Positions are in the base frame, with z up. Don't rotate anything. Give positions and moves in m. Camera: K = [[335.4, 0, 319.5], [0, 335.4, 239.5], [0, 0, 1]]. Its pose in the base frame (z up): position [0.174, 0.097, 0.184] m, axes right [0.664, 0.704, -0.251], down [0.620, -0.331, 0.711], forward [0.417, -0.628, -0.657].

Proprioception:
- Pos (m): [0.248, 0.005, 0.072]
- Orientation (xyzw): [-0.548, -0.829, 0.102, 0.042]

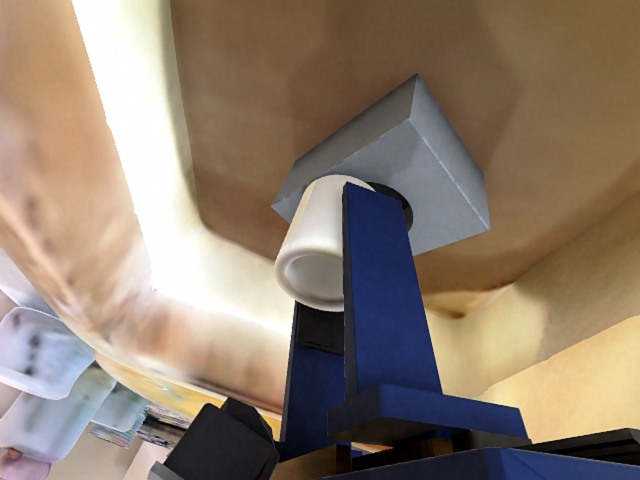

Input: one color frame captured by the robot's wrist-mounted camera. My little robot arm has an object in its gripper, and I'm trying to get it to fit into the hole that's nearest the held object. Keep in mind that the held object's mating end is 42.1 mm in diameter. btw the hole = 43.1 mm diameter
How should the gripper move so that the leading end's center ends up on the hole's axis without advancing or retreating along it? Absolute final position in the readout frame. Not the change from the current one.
[0.260, 0.013, 0.072]
